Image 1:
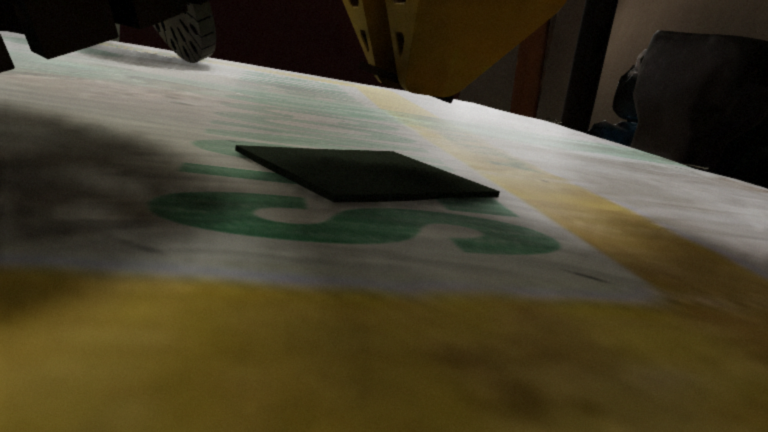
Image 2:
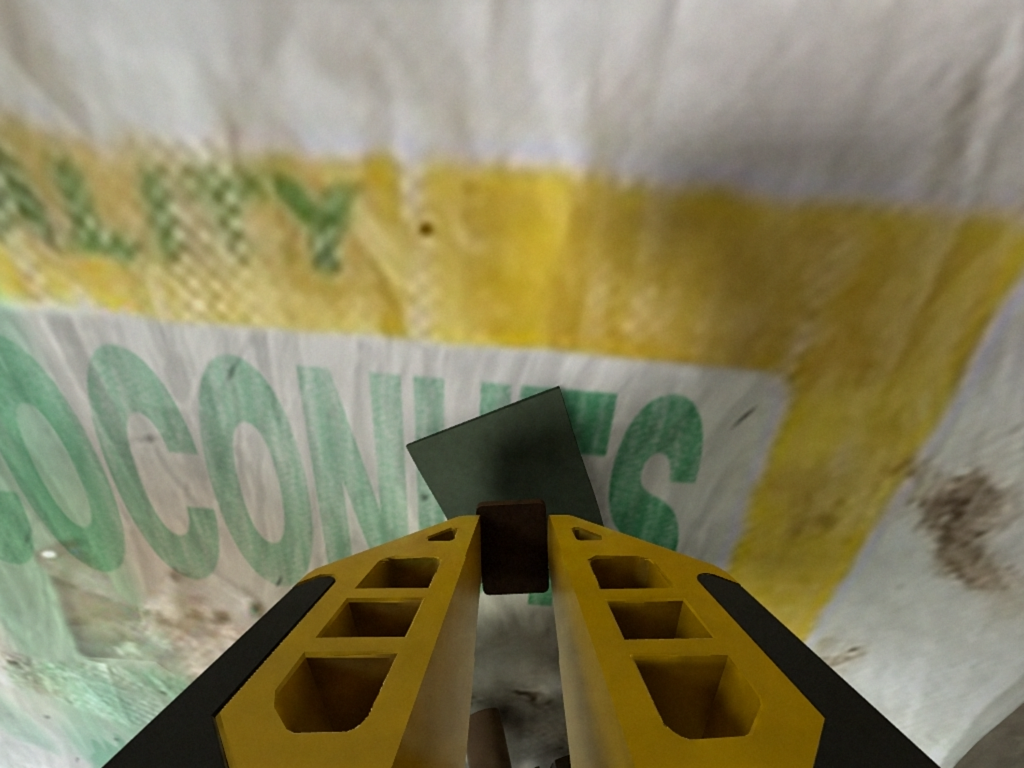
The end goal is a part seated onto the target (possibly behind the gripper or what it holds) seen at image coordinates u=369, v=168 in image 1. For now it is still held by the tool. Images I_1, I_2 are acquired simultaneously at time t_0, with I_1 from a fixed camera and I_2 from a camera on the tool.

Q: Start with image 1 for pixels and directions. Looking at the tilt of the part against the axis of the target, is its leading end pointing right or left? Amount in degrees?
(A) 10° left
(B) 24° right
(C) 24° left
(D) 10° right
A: A
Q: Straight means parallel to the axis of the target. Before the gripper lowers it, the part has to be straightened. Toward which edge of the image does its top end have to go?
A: Left
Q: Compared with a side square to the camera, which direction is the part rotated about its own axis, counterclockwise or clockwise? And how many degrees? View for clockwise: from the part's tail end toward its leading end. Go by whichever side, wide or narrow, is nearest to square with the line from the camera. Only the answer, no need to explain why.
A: Counterclockwise, 24°
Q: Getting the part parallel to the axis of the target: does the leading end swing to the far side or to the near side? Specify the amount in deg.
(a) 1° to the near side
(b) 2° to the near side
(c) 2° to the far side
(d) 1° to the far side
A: c
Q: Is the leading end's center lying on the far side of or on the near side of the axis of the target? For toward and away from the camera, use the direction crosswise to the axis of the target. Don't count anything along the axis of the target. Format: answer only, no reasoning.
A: Far side
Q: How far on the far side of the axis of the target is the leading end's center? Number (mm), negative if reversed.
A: 2
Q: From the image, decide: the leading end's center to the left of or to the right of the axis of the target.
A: Right
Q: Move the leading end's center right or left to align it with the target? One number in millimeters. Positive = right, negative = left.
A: -5
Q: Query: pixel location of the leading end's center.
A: (404, 85)
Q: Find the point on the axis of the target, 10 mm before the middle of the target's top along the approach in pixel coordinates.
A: (375, 133)
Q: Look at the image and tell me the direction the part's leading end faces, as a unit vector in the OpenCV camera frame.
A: [-0.35, 0.90, 0.25]
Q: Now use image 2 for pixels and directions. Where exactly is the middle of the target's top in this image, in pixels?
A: (515, 498)
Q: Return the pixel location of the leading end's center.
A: (513, 545)
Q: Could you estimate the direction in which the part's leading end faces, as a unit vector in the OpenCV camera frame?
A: [0.00, -0.22, 0.97]
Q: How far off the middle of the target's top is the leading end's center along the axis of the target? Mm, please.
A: 24 mm
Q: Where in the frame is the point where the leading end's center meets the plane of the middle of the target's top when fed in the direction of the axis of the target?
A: (515, 482)
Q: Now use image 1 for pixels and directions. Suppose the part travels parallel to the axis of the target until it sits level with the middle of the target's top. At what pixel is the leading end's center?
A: (388, 170)
